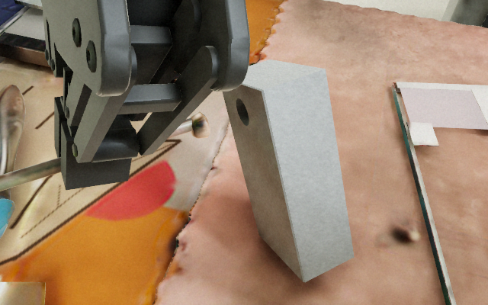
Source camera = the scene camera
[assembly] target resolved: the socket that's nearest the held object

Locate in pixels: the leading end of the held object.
(206, 123)
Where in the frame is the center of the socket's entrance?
(242, 112)
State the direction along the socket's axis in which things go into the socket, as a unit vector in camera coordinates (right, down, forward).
[0.89, -0.35, 0.29]
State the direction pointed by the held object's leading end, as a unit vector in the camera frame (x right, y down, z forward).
[0.90, -0.31, 0.32]
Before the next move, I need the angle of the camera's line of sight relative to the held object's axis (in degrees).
75°
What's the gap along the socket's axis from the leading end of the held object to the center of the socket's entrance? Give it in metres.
0.0164 m
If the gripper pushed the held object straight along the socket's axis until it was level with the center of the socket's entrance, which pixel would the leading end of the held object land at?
(249, 108)
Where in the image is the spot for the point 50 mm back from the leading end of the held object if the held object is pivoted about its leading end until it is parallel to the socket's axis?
(55, 177)
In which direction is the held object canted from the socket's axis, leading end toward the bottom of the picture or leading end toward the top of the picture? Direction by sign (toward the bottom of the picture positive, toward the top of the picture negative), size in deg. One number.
2
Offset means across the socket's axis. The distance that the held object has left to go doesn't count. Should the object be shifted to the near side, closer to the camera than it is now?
No
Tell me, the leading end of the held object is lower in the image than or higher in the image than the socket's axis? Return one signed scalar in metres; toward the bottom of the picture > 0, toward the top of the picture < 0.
-0.0005
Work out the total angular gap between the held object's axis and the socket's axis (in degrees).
2°
